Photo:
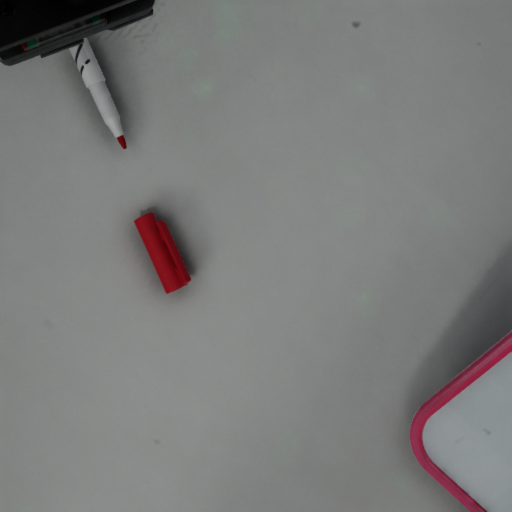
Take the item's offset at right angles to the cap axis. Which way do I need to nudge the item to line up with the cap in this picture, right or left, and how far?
Left, 6.3 mm
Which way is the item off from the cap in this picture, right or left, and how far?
Right, 6.3 mm
